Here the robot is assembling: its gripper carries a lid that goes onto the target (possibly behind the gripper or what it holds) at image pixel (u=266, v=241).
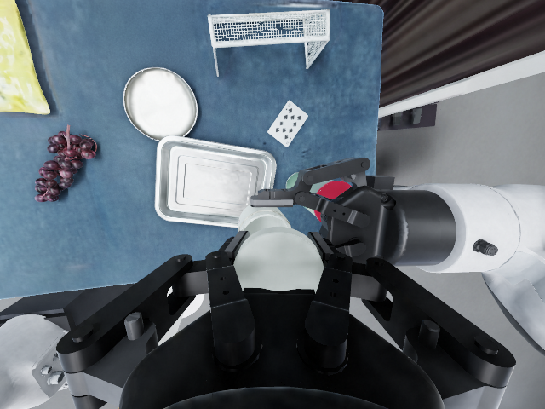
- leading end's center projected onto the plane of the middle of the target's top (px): [269, 241]

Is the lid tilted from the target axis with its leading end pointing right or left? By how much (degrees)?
10° right

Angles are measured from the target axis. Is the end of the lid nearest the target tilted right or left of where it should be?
right
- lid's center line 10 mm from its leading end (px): [278, 275]
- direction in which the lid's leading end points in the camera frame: [0.03, -0.23, 0.97]
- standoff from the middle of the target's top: 39 mm
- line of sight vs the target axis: 24°
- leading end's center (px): [278, 266]
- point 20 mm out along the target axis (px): [270, 252]
